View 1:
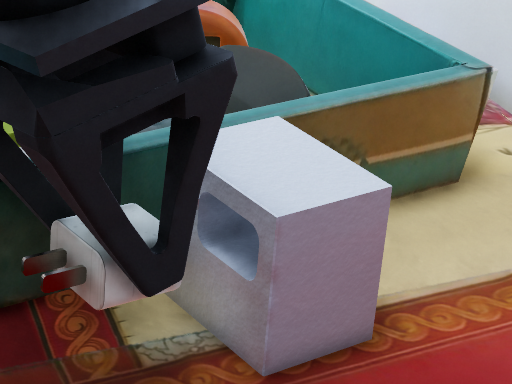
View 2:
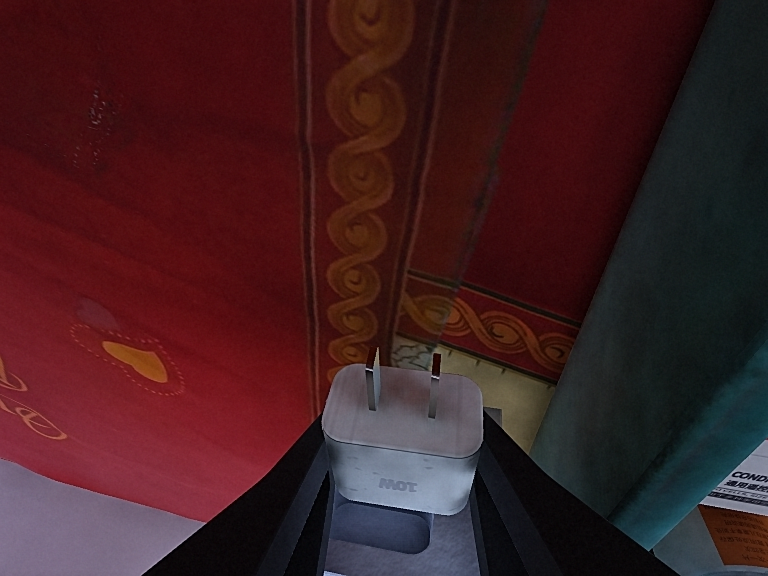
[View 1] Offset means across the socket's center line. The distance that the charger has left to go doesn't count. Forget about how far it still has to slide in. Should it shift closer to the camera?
Yes
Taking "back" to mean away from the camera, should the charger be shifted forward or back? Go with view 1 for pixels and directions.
forward
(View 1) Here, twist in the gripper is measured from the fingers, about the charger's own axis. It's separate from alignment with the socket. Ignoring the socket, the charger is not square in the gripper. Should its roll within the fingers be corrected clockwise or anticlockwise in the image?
Anticlockwise
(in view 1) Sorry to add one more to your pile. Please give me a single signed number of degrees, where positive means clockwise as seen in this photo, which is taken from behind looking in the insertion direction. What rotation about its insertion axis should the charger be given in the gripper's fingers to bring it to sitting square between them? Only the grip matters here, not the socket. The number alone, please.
-8
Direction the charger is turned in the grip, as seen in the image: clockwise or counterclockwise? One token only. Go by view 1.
clockwise
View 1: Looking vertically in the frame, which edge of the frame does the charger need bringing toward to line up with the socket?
The bottom edge
